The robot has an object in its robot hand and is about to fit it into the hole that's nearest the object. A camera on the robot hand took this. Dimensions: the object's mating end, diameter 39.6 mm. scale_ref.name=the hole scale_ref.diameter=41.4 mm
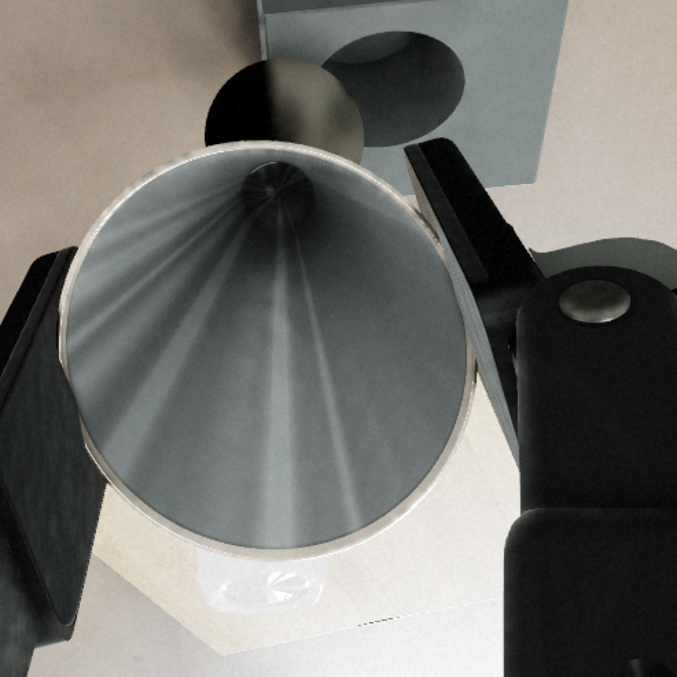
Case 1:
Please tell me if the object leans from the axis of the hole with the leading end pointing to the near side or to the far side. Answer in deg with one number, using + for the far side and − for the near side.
35

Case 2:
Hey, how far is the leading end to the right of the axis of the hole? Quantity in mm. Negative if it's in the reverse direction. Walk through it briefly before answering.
Leading end at [283, 136], hole at [387, 92]
Gap along the axis ≈ 14.2 mm
Pushed straight in, it lands at [278, 97]
Its miss has a component of 107.4 px left
Scale that way ≈ 3.79 px/mm
Offset = 107.4 / 3.79 = 28.3 mm
Answer: -28.3
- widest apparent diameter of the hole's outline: 157 px
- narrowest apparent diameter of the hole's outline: 113 px
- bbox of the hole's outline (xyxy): [309, 31, 465, 147]
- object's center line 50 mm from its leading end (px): [278, 191]
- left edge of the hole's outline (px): [310, 108]
